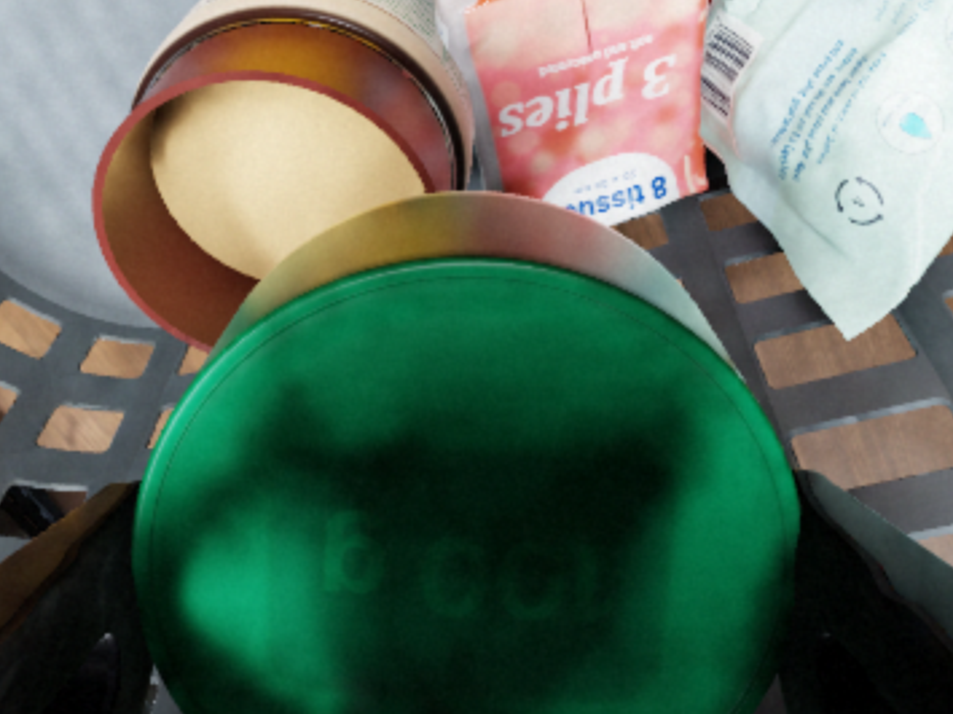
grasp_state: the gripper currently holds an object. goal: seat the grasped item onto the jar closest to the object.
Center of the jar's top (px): [269, 233]
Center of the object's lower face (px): [468, 451]
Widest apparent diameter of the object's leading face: 537 px
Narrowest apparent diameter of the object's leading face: 488 px
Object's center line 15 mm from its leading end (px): [468, 524]
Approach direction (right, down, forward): [0.02, -0.46, 0.89]
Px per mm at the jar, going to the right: 6.0
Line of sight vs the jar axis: 35°
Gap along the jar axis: 43 mm
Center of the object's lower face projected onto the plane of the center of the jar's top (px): [474, 256]
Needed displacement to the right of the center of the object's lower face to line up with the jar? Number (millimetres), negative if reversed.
-34
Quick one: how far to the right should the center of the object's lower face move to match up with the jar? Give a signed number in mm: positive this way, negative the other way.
-34
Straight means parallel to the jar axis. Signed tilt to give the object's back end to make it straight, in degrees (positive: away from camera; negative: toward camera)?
+16°
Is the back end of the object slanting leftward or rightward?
It slants leftward.
